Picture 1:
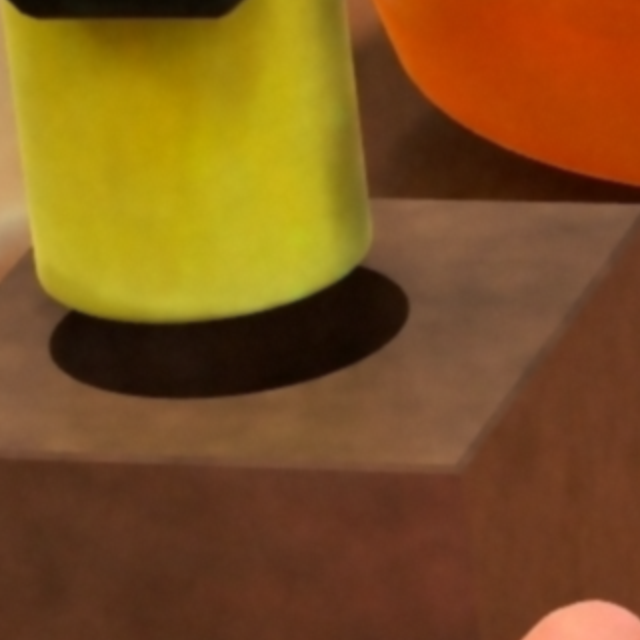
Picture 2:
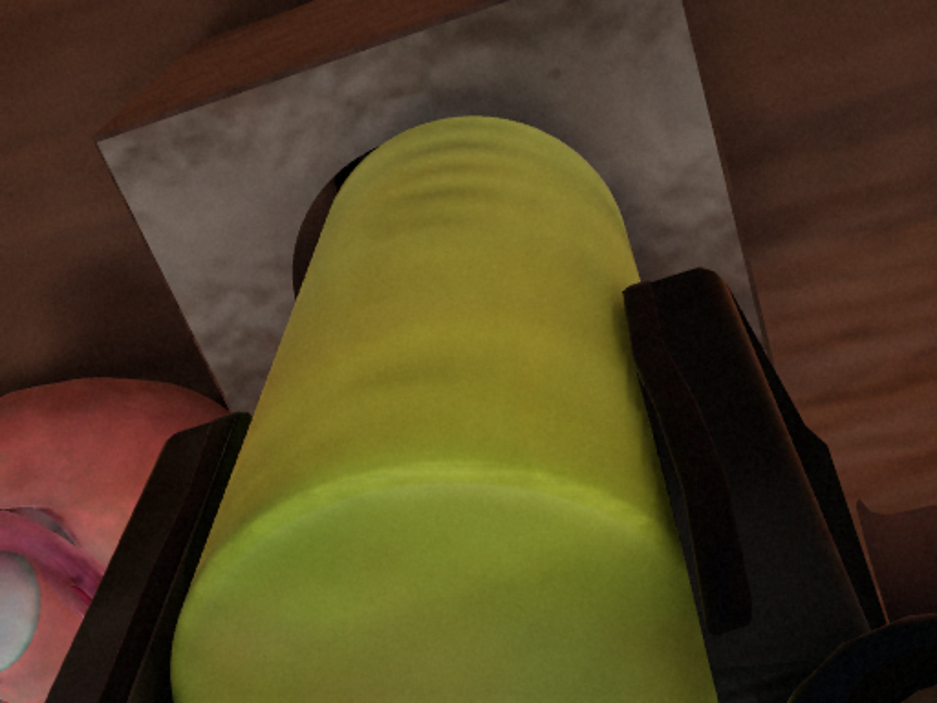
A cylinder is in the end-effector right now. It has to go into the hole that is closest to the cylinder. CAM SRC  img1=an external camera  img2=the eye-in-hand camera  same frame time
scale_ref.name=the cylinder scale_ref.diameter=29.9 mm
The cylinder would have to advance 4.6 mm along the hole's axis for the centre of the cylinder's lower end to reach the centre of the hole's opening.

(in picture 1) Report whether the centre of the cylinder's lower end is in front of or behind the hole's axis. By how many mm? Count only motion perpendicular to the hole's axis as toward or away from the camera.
5.0 mm behind
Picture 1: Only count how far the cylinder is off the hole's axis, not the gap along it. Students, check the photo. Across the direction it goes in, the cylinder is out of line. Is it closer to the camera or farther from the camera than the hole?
Farther
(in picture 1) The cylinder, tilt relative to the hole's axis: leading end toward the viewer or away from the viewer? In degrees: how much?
0.2° away
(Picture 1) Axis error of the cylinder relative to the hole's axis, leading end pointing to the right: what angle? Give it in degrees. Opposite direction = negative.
0.0
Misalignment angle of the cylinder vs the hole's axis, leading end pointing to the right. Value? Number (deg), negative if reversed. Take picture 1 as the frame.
0.0
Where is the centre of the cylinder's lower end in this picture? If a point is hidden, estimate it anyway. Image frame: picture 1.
(205, 259)
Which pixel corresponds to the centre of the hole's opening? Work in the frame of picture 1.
(228, 325)
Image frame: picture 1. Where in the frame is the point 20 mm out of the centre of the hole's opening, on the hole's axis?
(202, 114)
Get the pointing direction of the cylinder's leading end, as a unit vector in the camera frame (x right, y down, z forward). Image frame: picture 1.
[0.12, 0.92, 0.39]
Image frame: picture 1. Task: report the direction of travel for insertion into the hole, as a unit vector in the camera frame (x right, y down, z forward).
[0.12, 0.92, 0.38]
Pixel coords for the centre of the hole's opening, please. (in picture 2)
(447, 284)
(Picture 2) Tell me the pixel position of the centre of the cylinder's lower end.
(474, 263)
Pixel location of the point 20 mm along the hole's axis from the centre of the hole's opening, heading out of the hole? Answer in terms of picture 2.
(439, 378)
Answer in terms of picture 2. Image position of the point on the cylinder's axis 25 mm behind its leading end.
(469, 391)
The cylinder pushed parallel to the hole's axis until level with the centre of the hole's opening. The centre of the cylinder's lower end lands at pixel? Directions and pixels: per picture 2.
(475, 246)
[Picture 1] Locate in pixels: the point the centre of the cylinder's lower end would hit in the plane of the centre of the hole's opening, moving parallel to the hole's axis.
(211, 306)
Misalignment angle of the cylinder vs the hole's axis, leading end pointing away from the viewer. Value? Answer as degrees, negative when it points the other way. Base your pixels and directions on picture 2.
-0.2
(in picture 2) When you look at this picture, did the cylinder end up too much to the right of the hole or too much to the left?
right
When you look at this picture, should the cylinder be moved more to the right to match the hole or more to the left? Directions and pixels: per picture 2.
left
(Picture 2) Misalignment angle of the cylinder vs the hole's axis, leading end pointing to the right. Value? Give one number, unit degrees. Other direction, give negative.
0.1
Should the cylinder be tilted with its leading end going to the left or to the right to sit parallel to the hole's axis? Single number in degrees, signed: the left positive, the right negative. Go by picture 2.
0.1
